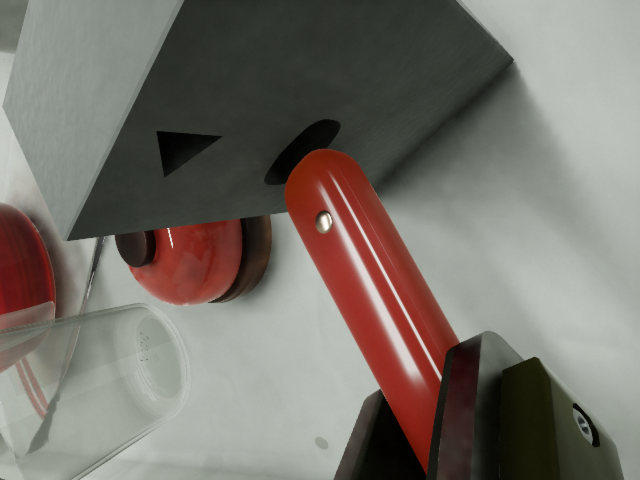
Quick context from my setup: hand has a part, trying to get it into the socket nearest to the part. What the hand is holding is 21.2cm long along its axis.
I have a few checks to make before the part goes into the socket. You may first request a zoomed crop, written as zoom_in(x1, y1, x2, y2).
zoom_in(190, 50, 580, 440)
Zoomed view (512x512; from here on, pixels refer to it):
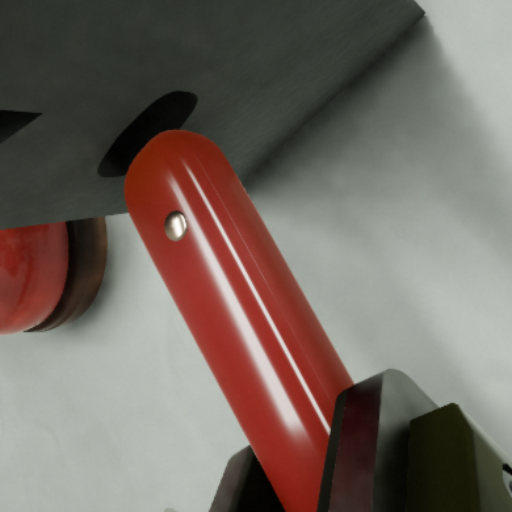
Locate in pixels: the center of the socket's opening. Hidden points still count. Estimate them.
[146, 137]
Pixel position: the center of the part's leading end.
[153, 145]
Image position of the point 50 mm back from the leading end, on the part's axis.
[306, 428]
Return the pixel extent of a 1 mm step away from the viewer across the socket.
2.6
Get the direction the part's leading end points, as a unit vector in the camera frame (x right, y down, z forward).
[-0.42, -0.83, 0.37]
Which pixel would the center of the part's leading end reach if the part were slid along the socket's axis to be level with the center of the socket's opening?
[147, 137]
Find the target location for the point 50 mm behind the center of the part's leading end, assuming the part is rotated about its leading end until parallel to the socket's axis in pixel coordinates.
[330, 409]
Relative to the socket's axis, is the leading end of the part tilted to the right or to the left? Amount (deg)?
right, 5 degrees
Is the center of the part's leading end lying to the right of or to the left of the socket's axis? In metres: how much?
right, 0.0002 m
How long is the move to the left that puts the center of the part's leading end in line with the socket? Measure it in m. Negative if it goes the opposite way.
+0.0002
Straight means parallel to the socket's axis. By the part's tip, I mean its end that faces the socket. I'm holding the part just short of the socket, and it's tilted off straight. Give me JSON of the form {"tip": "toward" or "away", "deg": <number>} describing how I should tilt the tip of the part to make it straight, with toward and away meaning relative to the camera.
{"tip": "toward", "deg": 8}
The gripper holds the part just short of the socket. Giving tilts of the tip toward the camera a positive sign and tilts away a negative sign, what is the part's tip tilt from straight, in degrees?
-8°
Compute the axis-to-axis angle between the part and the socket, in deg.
9 degrees
